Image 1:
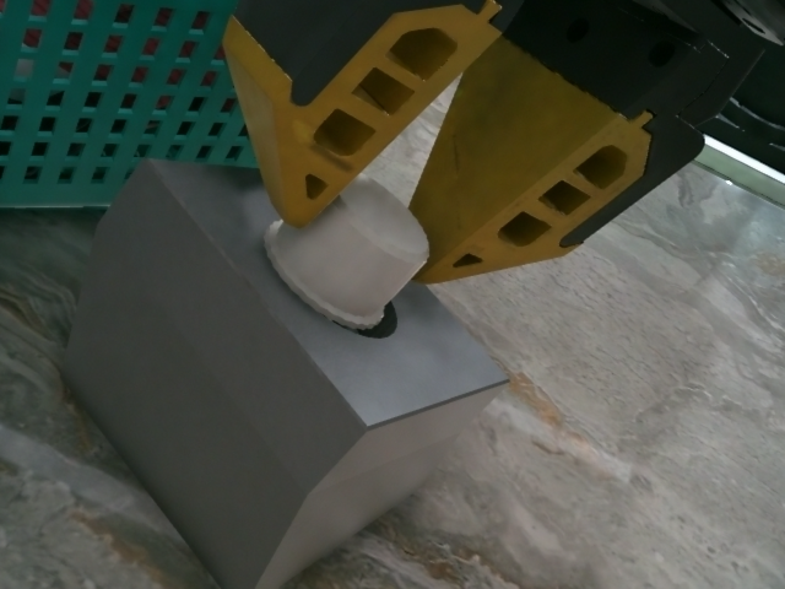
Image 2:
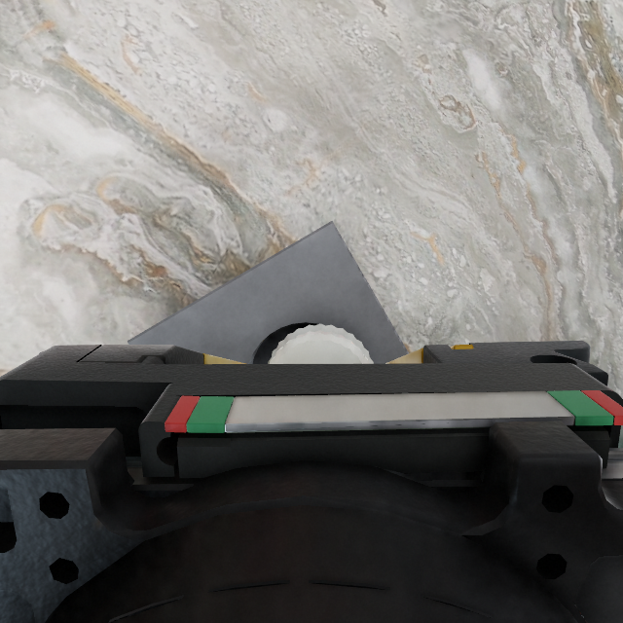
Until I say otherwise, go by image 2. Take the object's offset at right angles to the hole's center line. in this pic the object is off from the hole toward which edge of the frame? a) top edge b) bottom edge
a
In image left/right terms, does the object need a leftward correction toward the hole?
Yes
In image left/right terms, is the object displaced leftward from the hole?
No
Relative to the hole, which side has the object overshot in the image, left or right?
Right
